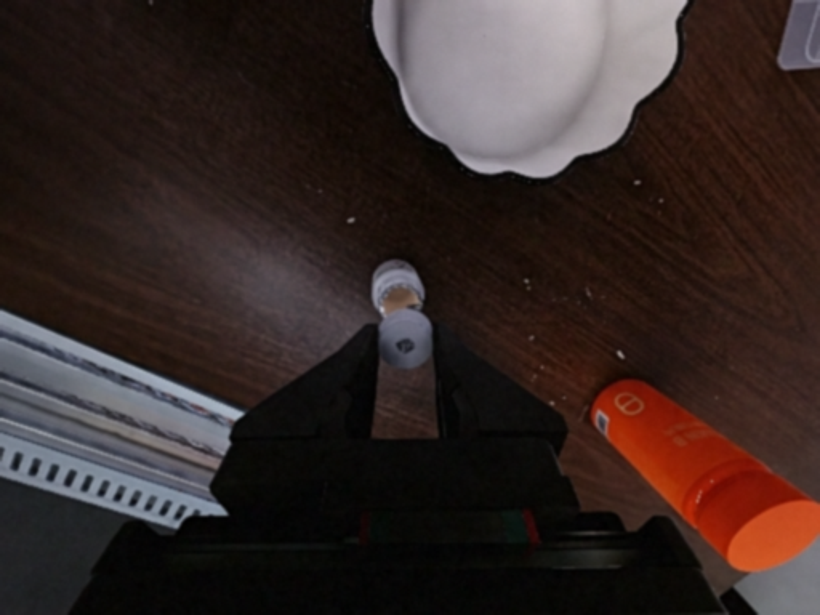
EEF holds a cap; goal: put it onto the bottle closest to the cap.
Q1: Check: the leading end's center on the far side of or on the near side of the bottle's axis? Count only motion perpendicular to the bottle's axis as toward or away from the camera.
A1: far side
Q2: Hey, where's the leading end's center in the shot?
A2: [405, 333]
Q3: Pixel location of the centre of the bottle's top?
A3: [400, 305]
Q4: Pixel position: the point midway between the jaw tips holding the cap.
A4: [405, 334]
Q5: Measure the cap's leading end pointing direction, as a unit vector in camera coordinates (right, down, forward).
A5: [0.00, -0.40, 0.92]
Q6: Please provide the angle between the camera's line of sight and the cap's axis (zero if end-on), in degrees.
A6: 28°
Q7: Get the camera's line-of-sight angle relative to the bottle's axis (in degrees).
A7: 19°
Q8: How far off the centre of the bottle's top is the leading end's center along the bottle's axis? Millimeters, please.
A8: 12 mm
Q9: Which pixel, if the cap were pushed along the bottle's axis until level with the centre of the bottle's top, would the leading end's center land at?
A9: [403, 323]
